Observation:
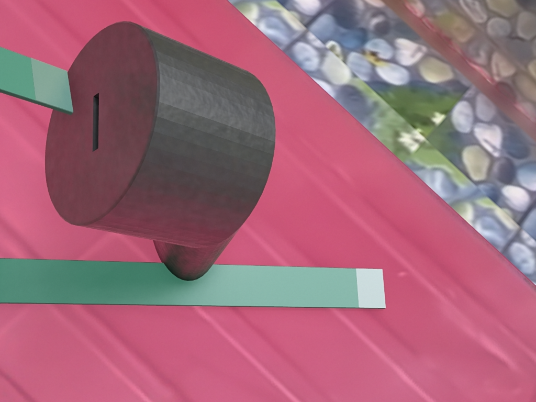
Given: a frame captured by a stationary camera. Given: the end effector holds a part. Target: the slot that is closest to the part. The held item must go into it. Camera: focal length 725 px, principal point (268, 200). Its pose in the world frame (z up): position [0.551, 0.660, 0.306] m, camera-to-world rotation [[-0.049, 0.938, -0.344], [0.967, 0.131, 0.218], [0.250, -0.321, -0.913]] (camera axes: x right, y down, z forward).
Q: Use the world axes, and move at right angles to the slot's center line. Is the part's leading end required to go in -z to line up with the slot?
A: no

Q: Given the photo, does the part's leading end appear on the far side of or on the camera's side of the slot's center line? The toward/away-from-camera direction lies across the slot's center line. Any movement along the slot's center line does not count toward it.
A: far side

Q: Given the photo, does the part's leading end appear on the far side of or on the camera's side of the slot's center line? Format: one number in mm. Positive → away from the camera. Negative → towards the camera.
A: 7.2

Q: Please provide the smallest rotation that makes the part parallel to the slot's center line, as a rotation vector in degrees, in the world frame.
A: [1, 0, 0]

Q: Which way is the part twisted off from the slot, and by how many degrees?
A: Counterclockwise, 16°

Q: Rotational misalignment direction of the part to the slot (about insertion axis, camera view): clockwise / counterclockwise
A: counterclockwise

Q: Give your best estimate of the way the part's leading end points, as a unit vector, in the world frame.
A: [-0.08, 0.86, -0.51]

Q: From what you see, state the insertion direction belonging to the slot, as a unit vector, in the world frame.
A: [-0.09, 0.86, -0.50]

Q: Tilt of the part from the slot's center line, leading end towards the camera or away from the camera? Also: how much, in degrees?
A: 0°

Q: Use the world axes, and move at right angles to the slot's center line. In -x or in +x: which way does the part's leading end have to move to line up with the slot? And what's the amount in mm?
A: +x, 9.0 mm
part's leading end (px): (68, 92)
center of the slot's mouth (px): (95, 121)
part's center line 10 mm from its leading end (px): (40, 82)
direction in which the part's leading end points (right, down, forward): [0.71, 0.20, 0.68]
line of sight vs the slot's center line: 62°
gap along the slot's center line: 8.4 mm
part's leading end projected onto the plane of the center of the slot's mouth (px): (91, 99)
